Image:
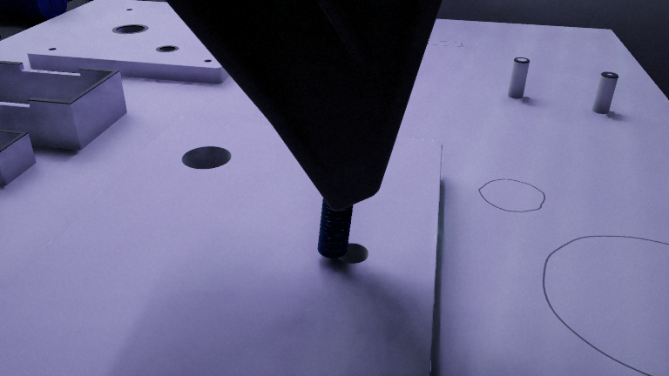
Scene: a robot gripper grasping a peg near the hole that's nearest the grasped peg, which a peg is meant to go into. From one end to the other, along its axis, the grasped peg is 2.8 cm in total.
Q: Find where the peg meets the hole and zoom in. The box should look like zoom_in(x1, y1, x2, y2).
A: zoom_in(280, 190, 390, 300)
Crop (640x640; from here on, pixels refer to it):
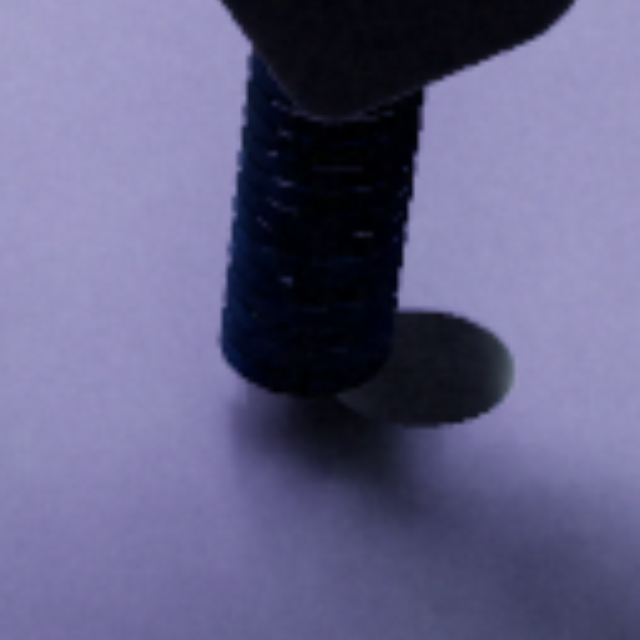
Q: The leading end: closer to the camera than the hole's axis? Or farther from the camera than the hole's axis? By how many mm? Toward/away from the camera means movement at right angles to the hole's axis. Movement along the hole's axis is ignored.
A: closer, 2.2 mm
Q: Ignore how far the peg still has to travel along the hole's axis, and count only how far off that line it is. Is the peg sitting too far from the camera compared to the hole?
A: No
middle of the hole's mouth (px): (419, 365)
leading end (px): (304, 347)
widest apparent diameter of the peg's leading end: 173 px
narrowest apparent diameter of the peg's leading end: 106 px
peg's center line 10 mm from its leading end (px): (326, 170)
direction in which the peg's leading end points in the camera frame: [-0.10, 0.84, 0.53]
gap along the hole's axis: 2.5 mm
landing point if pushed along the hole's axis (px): (304, 390)
